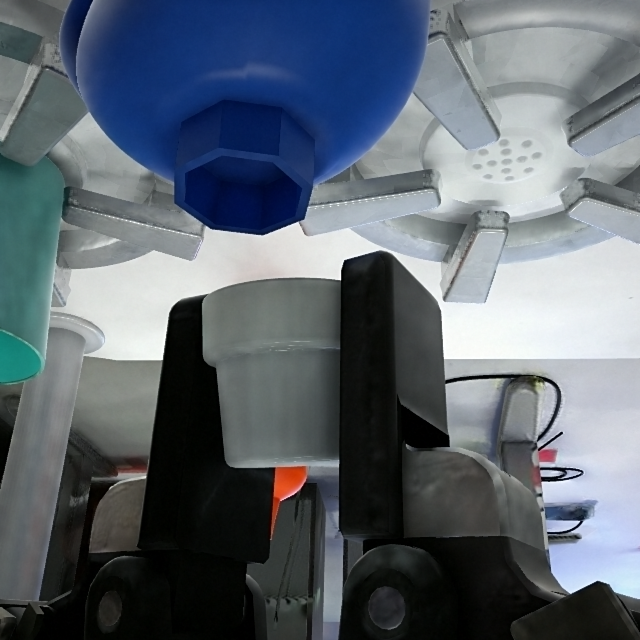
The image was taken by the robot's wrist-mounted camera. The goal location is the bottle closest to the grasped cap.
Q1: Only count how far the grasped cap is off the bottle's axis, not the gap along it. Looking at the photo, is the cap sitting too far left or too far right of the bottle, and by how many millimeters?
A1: Too far right, 7.5 mm

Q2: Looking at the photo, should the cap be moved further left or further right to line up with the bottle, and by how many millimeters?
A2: Further left, 7.5 mm

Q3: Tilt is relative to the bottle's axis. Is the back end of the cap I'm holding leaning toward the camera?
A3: No.

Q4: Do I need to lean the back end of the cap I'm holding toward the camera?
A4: Yes.

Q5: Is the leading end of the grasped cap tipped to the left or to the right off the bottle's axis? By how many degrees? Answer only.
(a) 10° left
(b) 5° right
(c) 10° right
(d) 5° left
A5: d

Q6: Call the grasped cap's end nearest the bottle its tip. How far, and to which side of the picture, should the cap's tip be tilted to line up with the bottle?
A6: 5° to the right

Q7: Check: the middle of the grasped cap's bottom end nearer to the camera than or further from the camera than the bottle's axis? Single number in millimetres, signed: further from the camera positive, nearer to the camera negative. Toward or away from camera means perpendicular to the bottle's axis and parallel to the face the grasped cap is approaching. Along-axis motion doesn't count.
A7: 11.2

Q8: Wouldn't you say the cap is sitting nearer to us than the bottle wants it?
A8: No
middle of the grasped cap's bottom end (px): (289, 298)
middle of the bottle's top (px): (242, 195)
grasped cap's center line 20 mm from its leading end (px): (293, 438)
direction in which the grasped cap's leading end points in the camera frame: [-0.04, -0.98, 0.20]
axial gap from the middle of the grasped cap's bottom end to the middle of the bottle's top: 9.3 mm
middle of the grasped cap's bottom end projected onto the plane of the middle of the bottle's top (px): (291, 244)
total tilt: 17°
